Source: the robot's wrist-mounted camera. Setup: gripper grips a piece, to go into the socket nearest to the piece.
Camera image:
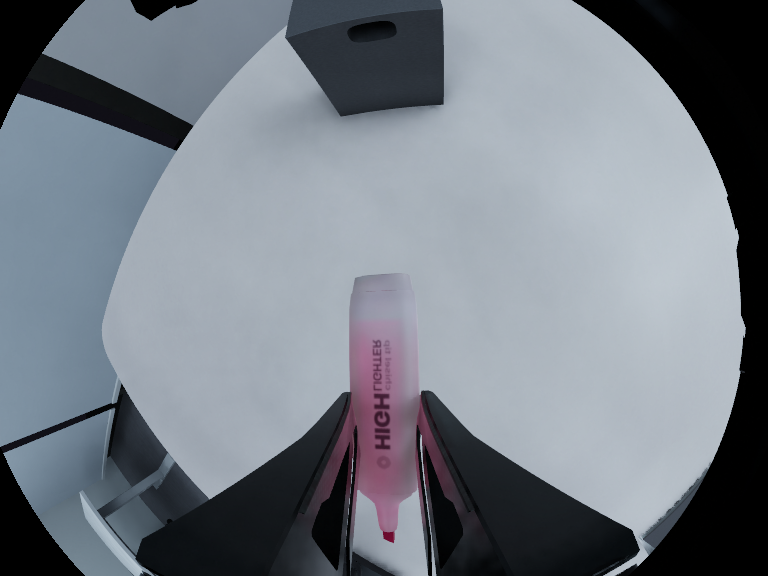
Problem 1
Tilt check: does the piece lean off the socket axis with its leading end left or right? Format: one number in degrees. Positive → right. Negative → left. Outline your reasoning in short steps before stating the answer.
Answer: Leading end at (382, 276)
50 mm back along its center line: (385, 414)
If it were straight, that would be at (388, 404)
The difference has a component of 3.7 px left
At about 2.67 px/mm, that's 3.7 / 2.67 = 1.4 mm
Its back end leans asin(1.4 / 50) = 2° that way, so its leading end points right
Final answer: 2

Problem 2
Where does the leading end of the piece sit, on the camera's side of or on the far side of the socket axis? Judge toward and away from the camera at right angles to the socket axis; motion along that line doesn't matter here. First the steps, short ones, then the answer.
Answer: Leading end at (382, 276), socket at (372, 31)
Gap along the axis ≈ 133.0 mm
Pushed straight in, it lands at (370, 15)
Its miss has a component of 16.6 px towards the camera
Scale that way ≈ 1.28 px/mm
Offset = 16.6 / 1.28 = 13.0 mm
Final answer: Camera's side

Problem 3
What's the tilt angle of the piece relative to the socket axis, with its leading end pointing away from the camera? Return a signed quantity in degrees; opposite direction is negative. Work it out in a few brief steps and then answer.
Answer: Leading end at (382, 276)
50 mm back along its center line: (385, 414)
If it were straight, that would be at (388, 404)
The difference has a component of 13.2 px towards the camera
At about 1.18 px/mm, that's 13.2 / 1.18 = 11.2 mm
Its back end leans asin(11.2 / 50) = 13° that way, so its leading end points away from the camera
Final answer: 13

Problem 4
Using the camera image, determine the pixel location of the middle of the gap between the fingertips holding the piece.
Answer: (385, 407)

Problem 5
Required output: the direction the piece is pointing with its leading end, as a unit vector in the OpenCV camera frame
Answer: [-0.02, -0.98, 0.17]

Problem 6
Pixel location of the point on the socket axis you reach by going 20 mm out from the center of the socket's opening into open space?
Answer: (373, 55)

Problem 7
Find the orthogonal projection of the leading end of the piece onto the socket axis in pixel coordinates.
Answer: (383, 276)

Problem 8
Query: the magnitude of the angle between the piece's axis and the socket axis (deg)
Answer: 13°
